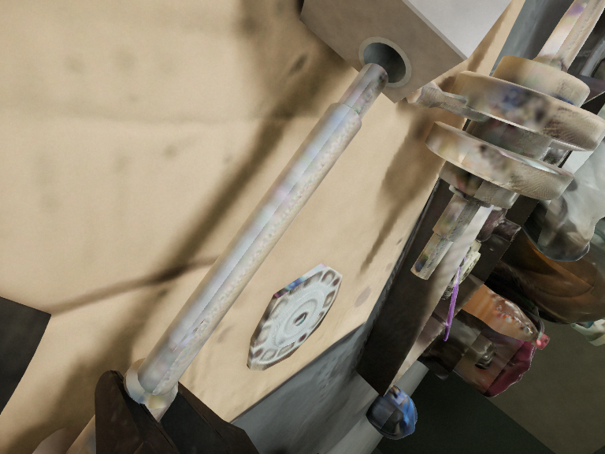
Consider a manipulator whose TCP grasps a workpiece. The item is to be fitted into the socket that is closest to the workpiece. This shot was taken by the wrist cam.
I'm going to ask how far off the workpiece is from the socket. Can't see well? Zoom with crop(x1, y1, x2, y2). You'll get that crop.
crop(250, 0, 490, 240)
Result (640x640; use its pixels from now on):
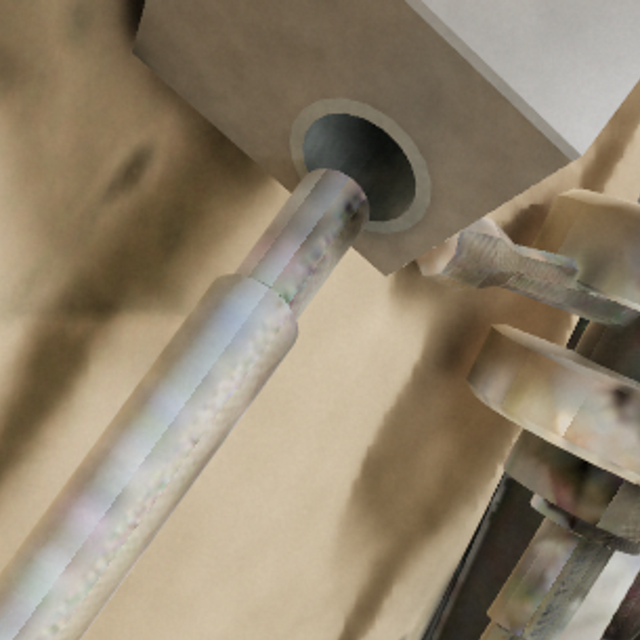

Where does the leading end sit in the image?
[334, 201]

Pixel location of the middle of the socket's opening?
[357, 171]

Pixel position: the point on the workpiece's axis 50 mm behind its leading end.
[84, 549]

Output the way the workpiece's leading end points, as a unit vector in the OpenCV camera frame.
[0.58, -0.81, 0.02]

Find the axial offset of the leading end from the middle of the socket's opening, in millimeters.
0.8 mm

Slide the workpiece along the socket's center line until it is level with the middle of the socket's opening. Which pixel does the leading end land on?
[338, 196]

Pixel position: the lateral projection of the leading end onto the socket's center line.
[353, 176]

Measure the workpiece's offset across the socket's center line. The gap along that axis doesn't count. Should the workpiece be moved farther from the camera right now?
No

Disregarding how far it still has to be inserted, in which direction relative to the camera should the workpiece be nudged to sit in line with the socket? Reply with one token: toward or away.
toward

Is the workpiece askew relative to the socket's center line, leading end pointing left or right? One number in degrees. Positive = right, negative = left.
-1

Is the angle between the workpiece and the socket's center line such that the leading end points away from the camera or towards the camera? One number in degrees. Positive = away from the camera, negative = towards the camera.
1

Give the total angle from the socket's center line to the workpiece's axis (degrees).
2 degrees
